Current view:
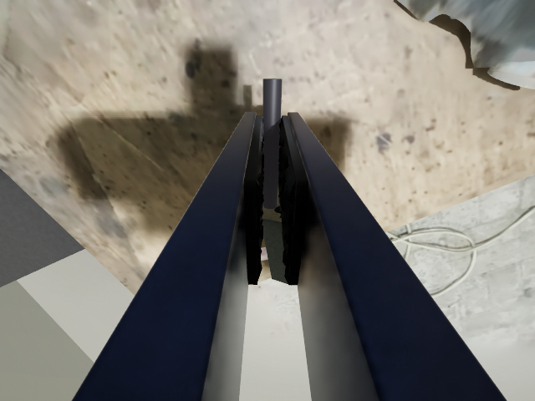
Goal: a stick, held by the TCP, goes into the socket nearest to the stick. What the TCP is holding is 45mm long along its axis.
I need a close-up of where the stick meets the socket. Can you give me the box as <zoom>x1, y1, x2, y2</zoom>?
<zoom>200, 90, 360, 250</zoom>
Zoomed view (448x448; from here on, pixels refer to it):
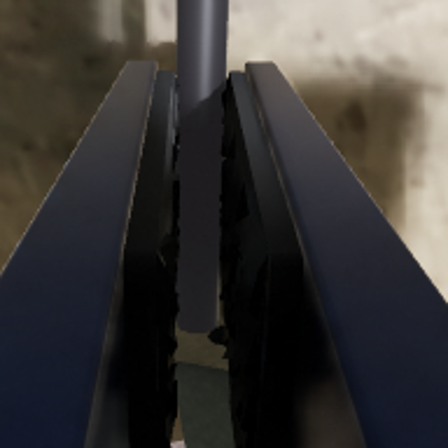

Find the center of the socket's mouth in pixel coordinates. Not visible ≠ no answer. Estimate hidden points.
[228, 334]

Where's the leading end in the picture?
[196, 323]

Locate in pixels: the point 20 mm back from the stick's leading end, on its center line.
[199, 186]

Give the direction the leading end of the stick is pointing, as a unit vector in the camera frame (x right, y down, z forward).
[-0.01, 0.88, 0.47]

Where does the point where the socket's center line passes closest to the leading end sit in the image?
[223, 296]

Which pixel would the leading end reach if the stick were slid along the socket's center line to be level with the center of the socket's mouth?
[203, 362]

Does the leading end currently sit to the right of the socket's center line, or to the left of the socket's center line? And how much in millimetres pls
4.4 mm left

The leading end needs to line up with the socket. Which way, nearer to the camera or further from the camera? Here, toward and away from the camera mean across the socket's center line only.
Further

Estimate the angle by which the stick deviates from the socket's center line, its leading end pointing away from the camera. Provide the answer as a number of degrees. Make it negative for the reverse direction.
1
